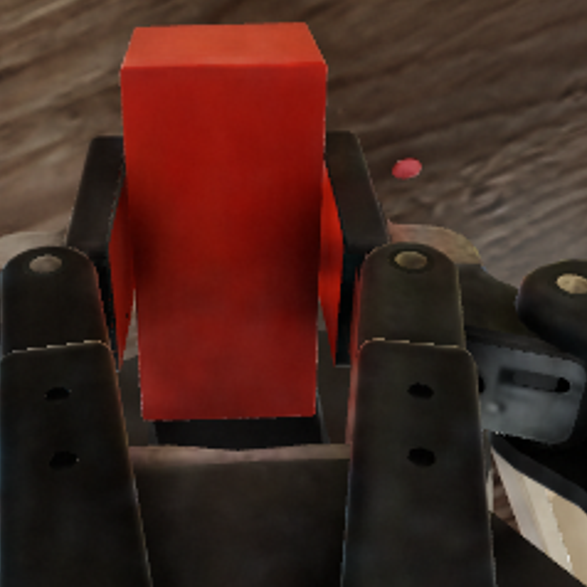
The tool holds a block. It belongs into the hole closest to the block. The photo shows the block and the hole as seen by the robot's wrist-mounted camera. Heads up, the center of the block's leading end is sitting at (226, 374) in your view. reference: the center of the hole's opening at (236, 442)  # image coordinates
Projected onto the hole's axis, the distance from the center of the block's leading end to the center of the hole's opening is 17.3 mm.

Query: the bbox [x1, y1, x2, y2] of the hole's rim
[142, 383, 340, 511]
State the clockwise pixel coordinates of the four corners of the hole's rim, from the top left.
(150, 405), (316, 383), (340, 486), (142, 511)
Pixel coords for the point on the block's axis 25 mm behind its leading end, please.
(224, 249)
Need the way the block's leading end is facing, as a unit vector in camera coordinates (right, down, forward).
[0.03, 0.90, 0.44]
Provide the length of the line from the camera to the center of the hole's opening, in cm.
18.5 cm
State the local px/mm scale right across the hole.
5.2
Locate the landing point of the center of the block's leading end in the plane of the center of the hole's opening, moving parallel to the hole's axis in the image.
(239, 453)
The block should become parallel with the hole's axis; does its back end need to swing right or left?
left
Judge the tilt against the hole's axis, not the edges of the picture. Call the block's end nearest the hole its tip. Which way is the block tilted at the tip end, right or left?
Left
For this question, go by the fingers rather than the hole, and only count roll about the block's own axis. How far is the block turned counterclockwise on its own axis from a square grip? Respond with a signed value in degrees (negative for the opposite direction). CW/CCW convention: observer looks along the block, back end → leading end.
0
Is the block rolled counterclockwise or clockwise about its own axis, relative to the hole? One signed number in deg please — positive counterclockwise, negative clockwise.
-1
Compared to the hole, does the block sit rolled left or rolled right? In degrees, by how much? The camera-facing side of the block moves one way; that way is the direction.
1 deg left
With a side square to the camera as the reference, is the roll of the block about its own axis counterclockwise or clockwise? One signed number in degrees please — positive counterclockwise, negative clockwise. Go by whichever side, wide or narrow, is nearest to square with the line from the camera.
1
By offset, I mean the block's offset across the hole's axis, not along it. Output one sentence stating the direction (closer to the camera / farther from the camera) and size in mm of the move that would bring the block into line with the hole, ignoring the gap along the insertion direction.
Move it 4 mm farther from the camera.
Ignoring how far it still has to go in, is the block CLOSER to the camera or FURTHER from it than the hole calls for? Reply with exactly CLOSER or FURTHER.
CLOSER
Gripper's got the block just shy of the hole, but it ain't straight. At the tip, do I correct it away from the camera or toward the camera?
Toward
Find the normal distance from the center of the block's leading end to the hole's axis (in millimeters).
4
